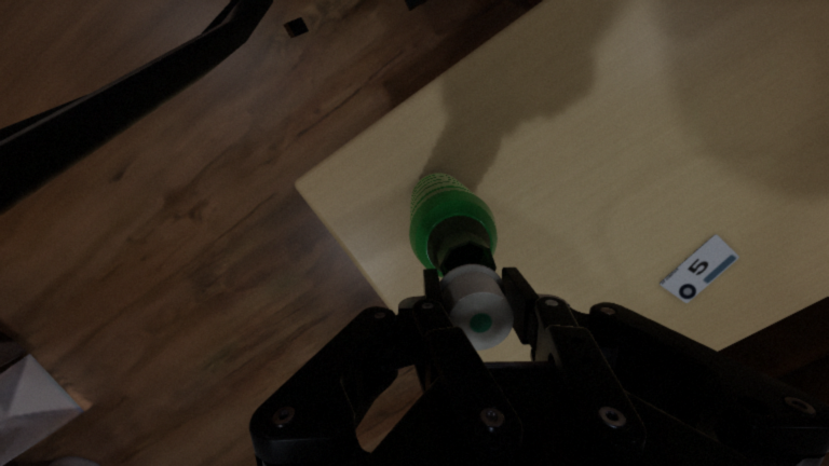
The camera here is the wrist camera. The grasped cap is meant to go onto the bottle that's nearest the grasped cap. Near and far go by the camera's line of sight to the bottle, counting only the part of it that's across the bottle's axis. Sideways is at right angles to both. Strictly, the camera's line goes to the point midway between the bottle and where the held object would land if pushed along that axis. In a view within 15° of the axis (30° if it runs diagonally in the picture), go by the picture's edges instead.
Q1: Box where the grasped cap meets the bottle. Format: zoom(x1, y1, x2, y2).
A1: zoom(400, 220, 560, 380)
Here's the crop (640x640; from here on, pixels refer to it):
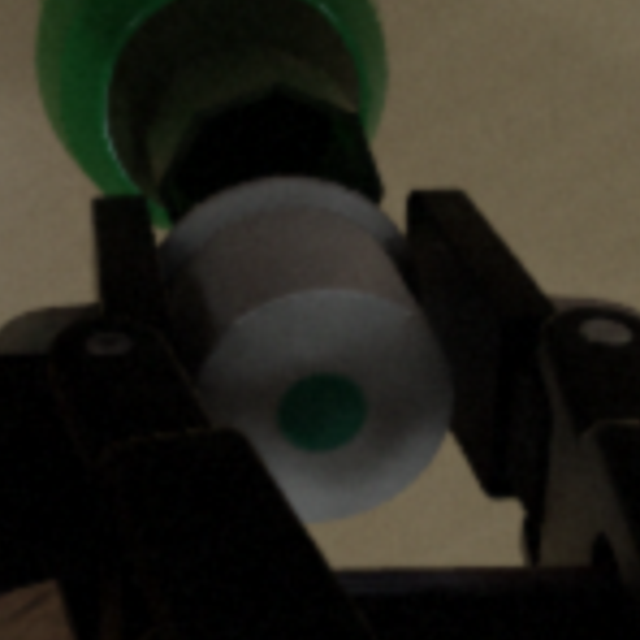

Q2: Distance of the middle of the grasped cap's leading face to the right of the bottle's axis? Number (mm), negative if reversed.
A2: -4.9

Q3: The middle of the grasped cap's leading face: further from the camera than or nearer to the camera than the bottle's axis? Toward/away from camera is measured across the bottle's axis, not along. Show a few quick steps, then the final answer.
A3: Leading end at (277, 304), bottle at (271, 190)
Gap along the axis ≈ 5.6 mm
Pushed straight on, it lands at (269, 284)
Its miss has a component of 86.6 px further from the camera
Scale that way ≈ 7.04 px/mm
Offset = 86.6 / 7.04 = 12.3 mm
=> further

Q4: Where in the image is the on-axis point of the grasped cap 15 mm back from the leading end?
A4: (305, 369)

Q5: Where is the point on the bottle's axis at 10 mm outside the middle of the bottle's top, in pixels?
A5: (285, 221)

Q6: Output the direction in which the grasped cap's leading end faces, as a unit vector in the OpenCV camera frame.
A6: [-0.05, -0.32, 0.95]
